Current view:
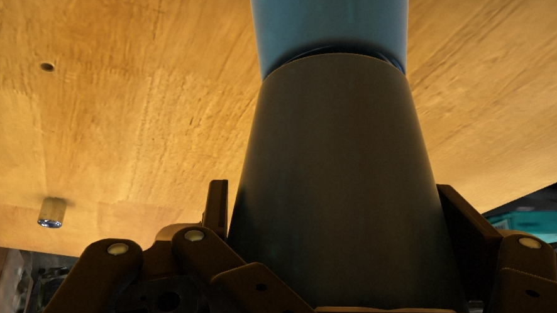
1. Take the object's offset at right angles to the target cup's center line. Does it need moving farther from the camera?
Yes.
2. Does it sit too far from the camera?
No.
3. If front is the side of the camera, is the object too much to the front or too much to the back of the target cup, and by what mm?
Too much to the front, 6.1 mm.
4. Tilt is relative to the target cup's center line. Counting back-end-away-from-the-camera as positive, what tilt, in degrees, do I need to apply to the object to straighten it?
-6 degrees
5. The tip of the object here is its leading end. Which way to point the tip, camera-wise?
Away from the camera.
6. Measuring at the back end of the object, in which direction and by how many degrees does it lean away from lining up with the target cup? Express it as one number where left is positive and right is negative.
+2°
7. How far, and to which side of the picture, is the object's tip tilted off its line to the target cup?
2° to the right
